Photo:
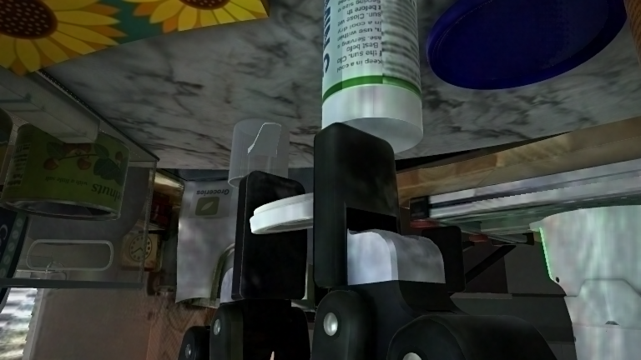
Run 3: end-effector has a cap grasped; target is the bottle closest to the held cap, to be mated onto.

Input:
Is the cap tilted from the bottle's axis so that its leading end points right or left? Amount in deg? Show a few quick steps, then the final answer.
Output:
Leading end at [310, 202]
10 mm back along its center line: [316, 238]
If it were straight, that would be at [309, 238]
The difference has a component of 7.2 px right
At about 3.7 px/mm, that's 7.2 / 3.7 = 1.9 mm
Its tail end leans asin(1.9 / 10) = 11° that way, so its leading end points left
So: 11° left
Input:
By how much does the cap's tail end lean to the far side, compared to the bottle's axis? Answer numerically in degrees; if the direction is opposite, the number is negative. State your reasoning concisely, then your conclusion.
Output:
If it were straight, the cap would be seen about 77° from end-on
It's seen about 82° from end-on
Its tail end leans 82 - 77 = 5° to the far side, so its leading end points to the near side
So: 5
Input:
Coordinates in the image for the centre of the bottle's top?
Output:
[371, 139]
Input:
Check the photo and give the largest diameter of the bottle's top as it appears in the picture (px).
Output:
102
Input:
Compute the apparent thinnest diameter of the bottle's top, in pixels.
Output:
38
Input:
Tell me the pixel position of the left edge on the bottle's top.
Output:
[321, 139]
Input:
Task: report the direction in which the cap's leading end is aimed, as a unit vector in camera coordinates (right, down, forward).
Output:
[-0.18, -0.96, 0.19]
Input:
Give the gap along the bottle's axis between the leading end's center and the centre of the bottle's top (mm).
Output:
19.0
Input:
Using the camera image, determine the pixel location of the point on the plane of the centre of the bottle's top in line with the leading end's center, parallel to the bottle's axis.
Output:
[312, 138]
